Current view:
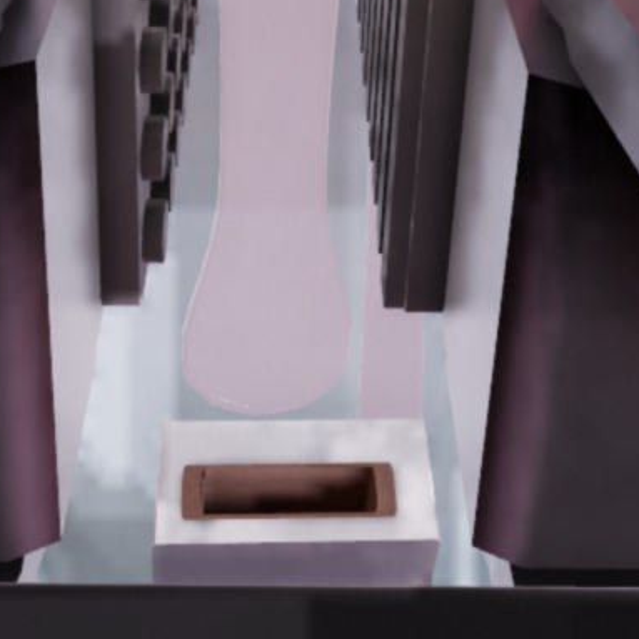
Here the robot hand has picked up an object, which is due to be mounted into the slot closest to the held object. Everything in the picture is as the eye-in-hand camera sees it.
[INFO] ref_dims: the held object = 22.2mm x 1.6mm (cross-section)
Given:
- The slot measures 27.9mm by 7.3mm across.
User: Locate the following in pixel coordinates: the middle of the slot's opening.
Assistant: (289,490)
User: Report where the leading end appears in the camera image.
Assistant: (264,409)
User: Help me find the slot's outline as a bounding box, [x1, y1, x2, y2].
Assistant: [200, 467, 378, 514]
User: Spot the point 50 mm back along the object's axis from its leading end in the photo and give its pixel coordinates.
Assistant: (272,188)
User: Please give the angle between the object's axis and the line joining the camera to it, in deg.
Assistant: 28°
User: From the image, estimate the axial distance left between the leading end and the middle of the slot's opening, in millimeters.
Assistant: 32.5 mm
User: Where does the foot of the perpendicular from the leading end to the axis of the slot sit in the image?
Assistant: (301,364)
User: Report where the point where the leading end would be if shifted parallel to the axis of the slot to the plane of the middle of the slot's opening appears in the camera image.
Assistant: (255,536)
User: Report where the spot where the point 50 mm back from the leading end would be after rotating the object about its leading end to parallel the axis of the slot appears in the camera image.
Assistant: (283,157)
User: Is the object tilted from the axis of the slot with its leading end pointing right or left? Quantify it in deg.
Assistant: Right, 1°
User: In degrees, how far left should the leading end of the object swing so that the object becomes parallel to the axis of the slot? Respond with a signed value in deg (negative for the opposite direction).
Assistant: 1
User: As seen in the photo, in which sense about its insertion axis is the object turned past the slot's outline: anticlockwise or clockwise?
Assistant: anticlockwise
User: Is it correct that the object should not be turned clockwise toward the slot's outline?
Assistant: No
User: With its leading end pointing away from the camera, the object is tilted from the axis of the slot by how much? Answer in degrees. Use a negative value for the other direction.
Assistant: 5
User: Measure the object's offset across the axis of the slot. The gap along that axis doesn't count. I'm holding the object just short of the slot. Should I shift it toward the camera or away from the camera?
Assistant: I should shift it away from the camera.
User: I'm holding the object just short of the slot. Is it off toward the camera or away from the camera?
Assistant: It's off toward the camera.
